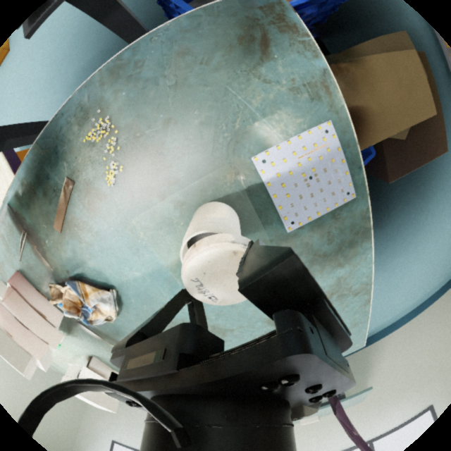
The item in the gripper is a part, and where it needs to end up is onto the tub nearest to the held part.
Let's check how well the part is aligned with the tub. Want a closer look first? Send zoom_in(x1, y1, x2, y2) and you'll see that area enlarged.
zoom_in(130, 160, 300, 330)
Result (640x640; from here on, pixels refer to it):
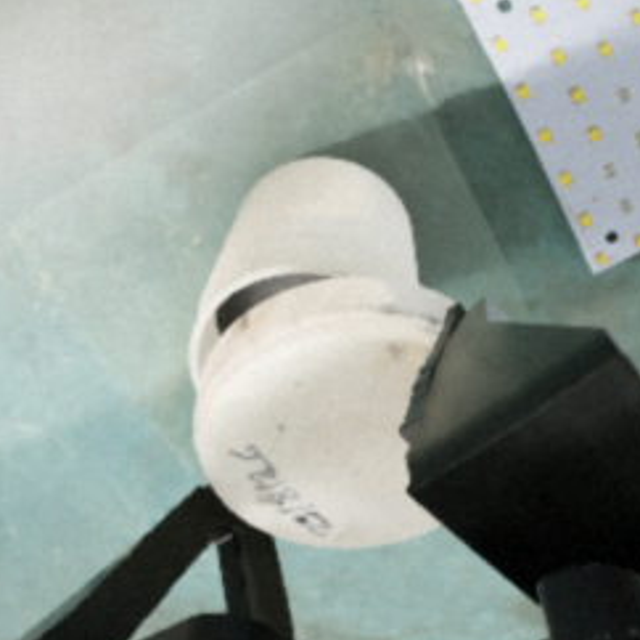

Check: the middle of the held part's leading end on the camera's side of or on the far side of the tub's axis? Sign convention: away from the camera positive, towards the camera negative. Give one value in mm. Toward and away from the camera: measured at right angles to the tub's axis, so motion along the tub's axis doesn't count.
-4.0

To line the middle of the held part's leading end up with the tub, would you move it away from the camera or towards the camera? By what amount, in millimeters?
Away, 4.0 mm

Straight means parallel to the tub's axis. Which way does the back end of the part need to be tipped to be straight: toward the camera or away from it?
The back end needs to be tipped toward the camera.
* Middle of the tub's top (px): x=304, y=370
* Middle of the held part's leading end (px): x=352, y=402
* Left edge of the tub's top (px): x=188, y=358
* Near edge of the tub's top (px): x=312, y=264
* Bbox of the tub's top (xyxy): [189, 265, 423, 458]
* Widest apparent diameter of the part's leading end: 303 px
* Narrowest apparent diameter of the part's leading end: 223 px
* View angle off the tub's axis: 36°
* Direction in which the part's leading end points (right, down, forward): [-0.08, -0.51, 0.85]
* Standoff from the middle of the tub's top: 15.2 mm
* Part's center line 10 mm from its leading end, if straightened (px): x=350, y=433
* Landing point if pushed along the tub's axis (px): x=354, y=360
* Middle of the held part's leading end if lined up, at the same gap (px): x=299, y=412
